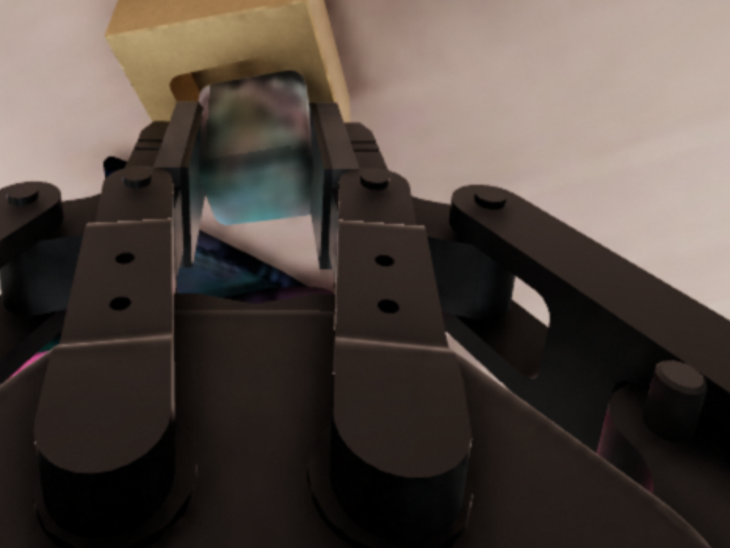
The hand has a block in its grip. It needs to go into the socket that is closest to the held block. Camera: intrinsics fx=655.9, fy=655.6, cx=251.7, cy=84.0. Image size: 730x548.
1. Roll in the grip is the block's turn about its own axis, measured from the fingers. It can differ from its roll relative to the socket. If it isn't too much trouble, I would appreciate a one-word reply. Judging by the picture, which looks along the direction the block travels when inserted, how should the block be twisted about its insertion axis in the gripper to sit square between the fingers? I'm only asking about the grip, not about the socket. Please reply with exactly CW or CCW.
CW
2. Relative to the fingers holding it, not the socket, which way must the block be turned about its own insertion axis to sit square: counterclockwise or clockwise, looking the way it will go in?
Clockwise
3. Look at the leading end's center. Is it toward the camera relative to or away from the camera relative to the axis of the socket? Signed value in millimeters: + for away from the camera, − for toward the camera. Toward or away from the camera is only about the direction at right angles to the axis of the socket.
-2.1
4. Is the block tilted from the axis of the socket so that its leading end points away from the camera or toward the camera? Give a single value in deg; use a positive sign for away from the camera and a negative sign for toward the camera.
-1
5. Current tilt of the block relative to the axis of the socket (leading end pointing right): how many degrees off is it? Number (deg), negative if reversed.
-4
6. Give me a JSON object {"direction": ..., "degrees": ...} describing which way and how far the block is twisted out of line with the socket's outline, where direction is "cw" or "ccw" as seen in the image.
{"direction": "cw", "degrees": 5}
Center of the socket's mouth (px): (234, 107)
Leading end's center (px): (258, 108)
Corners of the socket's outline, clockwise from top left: (161, 73), (273, 55), (302, 139), (201, 152)
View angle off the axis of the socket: 46 deg
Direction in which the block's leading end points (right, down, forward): [0.01, -0.71, 0.71]
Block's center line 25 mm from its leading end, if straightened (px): (250, 189)
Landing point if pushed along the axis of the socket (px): (259, 104)
